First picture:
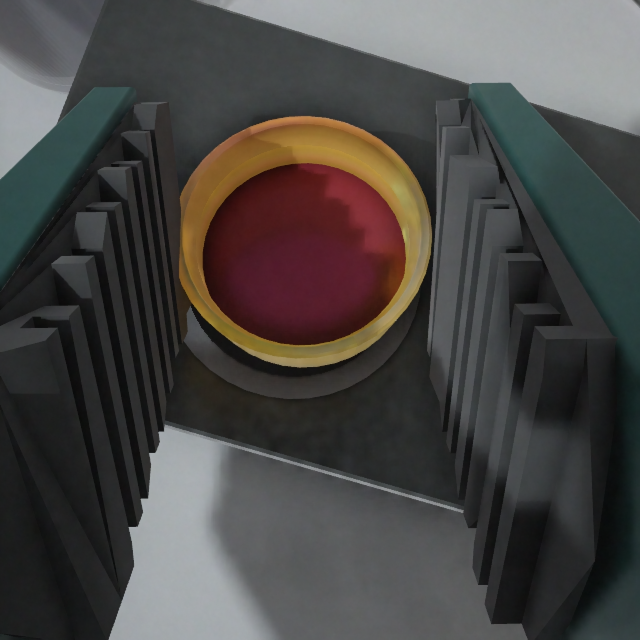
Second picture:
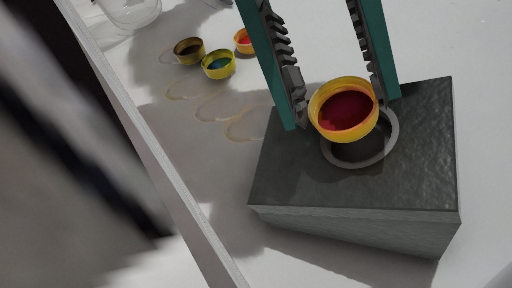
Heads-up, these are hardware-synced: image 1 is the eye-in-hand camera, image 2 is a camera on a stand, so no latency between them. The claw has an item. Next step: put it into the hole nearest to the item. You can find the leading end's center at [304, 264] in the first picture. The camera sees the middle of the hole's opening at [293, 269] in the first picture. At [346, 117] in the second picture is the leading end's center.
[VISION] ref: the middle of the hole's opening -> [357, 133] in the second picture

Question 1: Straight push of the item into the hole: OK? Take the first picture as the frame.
No. Tilt the item's tail end 7 degrees right and 3 degrees toward the camera, pivoting on its leading end. Move the item 1.2 mm left and 1.9 mm away from the camera. Then slide it straight in.
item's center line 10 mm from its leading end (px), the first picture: [301, 231]
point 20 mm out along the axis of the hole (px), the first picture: [304, 217]
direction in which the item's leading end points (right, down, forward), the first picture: [0.01, 0.27, 0.96]
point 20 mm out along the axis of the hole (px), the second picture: [340, 106]
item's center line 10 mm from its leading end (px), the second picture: [341, 103]
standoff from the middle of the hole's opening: 9.8 mm
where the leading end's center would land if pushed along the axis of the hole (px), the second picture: [354, 130]
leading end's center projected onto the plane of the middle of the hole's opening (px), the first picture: [299, 285]
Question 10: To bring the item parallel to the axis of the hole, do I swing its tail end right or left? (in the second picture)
left
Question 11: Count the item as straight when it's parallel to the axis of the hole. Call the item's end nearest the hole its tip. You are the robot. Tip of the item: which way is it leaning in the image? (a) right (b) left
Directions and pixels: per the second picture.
b
